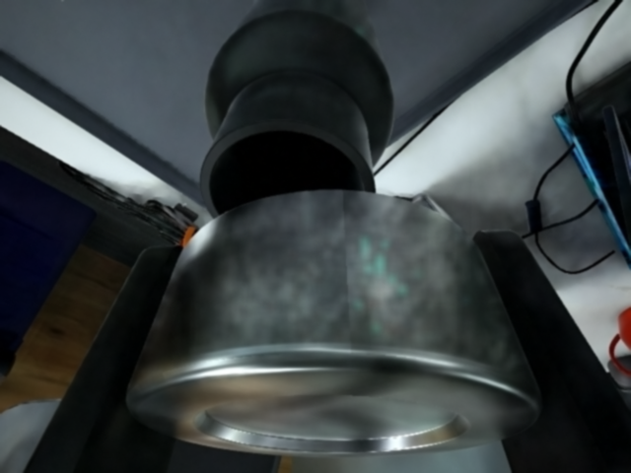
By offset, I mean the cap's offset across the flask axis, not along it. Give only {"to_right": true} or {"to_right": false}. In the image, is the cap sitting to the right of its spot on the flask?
{"to_right": true}

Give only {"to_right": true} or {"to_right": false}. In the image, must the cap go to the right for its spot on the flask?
{"to_right": false}

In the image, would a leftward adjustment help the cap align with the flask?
Yes

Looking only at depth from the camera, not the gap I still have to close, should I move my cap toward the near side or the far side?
Toward the far side.

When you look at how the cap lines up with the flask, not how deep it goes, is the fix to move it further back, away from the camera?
Yes

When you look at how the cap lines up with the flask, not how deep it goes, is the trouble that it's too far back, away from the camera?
No
